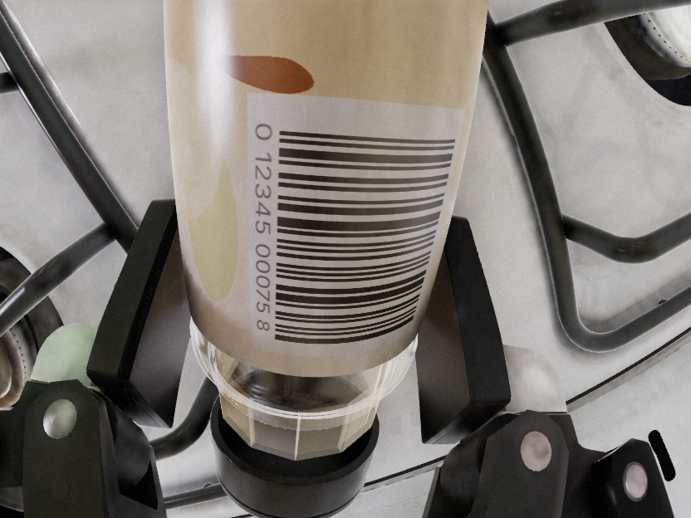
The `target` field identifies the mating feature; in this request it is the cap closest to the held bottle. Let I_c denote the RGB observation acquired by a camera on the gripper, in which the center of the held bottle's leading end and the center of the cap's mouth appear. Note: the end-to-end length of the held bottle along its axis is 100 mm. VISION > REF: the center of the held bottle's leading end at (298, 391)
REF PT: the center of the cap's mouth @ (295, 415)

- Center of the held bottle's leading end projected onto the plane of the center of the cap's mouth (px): (296, 420)
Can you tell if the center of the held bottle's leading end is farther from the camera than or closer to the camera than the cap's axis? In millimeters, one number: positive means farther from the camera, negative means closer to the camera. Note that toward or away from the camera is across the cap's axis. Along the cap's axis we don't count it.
-1.9
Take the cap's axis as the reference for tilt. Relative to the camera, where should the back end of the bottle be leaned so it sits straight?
Away from the camera
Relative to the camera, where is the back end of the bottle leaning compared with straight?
Toward the camera
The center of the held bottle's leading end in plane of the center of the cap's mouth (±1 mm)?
No
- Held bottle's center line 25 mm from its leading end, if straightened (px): (306, 297)
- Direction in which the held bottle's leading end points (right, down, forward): [-0.03, 0.78, 0.63]
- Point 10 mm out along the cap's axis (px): (298, 386)
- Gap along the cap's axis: 10.0 mm
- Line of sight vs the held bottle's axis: 41°
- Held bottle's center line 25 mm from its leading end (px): (305, 307)
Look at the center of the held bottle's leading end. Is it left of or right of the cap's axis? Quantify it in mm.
0.2 mm right
